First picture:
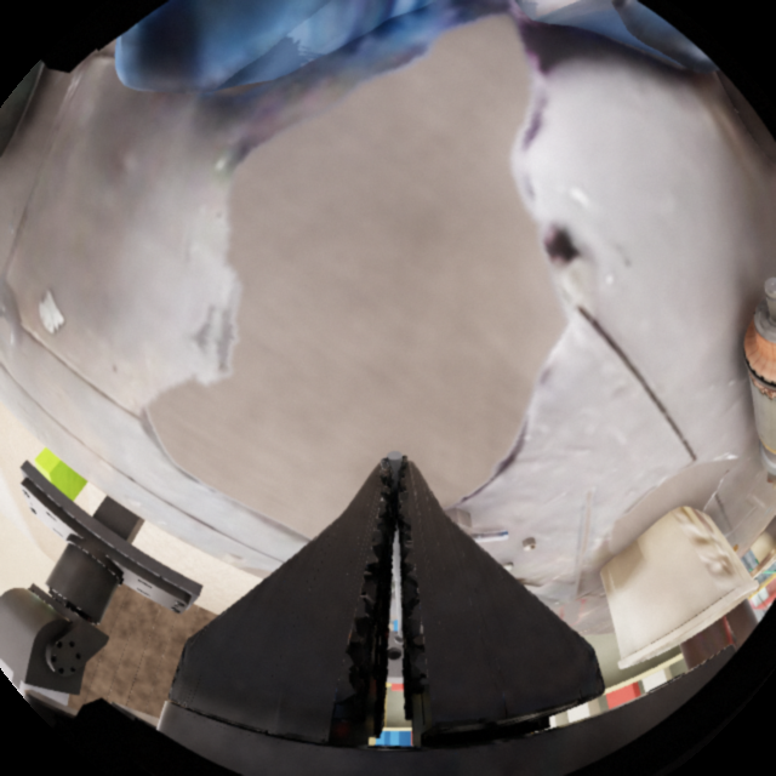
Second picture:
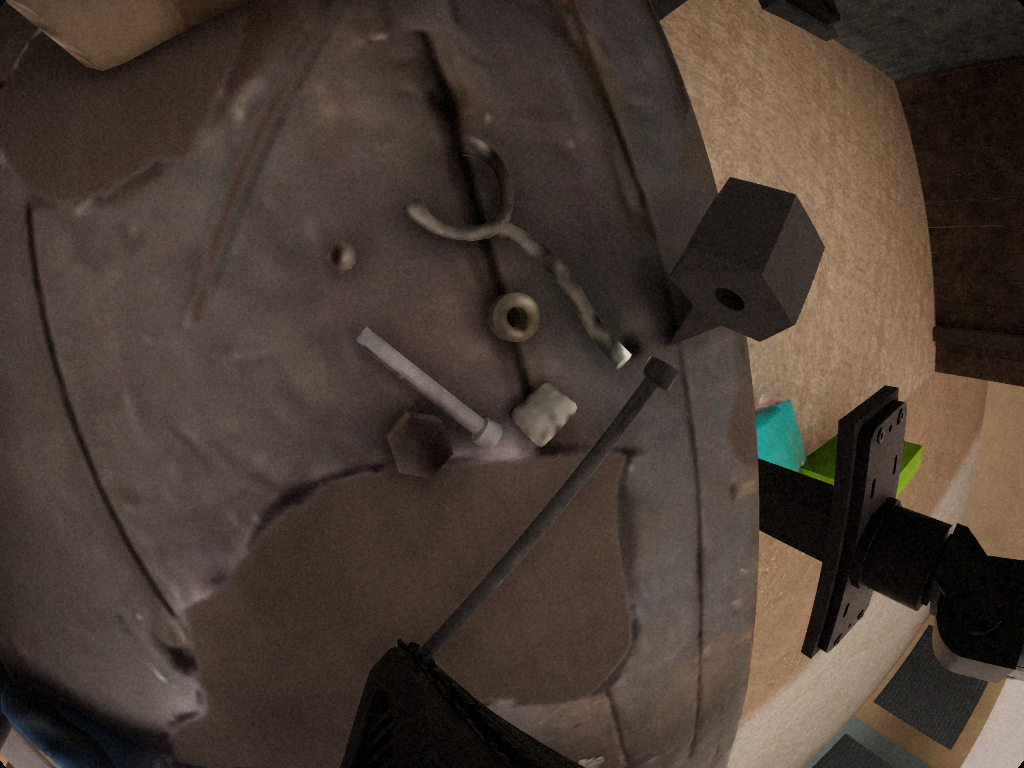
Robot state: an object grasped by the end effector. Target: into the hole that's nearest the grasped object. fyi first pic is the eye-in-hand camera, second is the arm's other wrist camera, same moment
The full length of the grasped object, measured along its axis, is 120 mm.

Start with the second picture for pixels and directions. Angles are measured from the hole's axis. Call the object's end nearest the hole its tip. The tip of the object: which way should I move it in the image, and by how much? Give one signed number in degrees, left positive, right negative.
4.2°

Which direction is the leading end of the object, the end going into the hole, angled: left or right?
right

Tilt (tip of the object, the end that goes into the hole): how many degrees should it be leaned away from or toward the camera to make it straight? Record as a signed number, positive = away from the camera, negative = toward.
5.2°
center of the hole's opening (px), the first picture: [394, 653]
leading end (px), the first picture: [402, 639]
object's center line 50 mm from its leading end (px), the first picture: [398, 594]
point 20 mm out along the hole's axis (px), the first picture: [392, 645]
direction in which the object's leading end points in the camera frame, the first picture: [0.06, 0.91, 0.40]
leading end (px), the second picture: [665, 364]
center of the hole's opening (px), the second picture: [729, 299]
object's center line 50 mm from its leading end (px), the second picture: [531, 540]
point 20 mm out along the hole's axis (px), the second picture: [693, 366]
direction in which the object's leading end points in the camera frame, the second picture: [0.60, -0.80, -0.03]
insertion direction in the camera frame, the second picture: [0.56, -0.82, 0.08]
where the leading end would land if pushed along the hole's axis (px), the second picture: [709, 285]
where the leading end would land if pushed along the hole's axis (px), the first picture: [403, 649]
